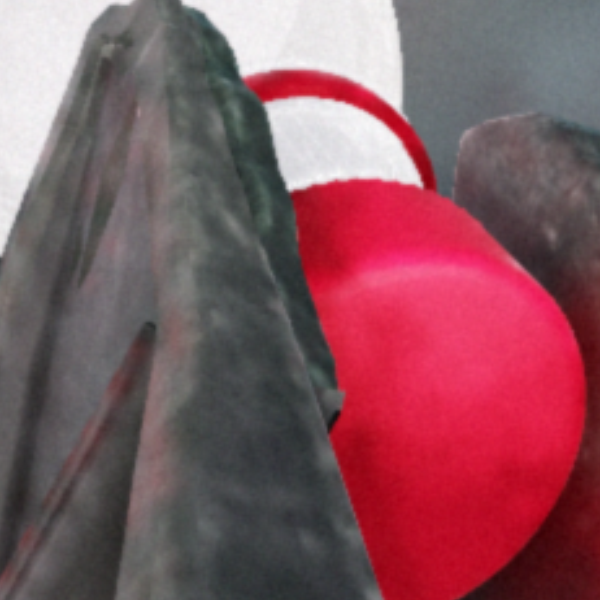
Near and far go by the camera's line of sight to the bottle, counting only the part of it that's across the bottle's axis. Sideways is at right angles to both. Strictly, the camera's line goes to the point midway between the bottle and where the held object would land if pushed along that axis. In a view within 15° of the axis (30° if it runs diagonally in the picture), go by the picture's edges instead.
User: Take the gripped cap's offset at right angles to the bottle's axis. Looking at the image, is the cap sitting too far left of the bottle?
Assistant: Yes
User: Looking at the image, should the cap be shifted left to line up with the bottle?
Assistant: No
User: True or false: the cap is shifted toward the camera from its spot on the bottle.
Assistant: True
